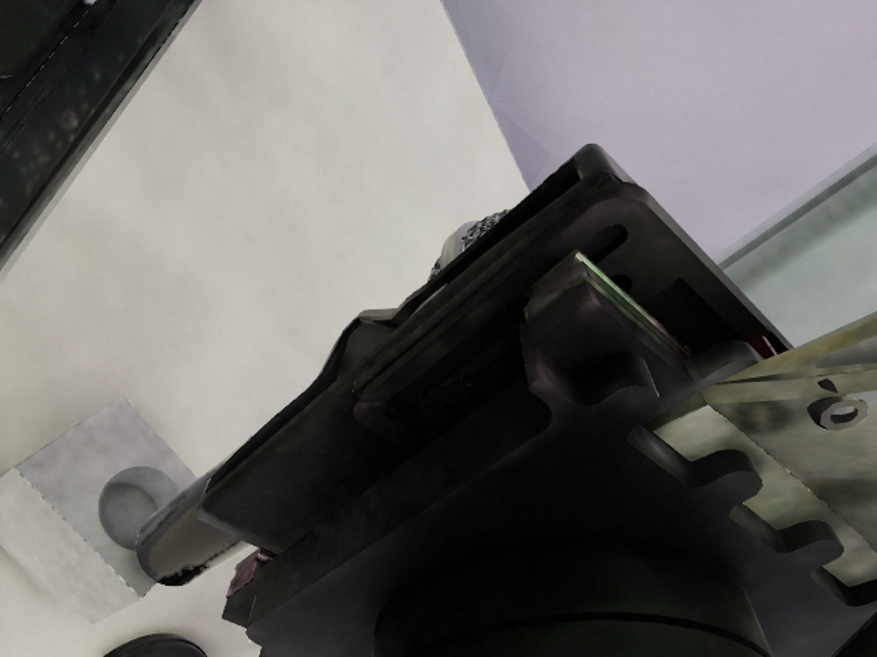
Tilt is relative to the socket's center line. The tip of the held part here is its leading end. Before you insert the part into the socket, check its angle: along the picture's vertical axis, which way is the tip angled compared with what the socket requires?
Down
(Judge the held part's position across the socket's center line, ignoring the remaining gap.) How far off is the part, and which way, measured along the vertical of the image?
22.8 mm toward the bottom
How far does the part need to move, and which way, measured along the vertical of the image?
22.8 mm toward the top
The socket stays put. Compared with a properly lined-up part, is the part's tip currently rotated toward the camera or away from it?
The tip is rotated 3° away from the camera.
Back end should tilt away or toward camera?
away
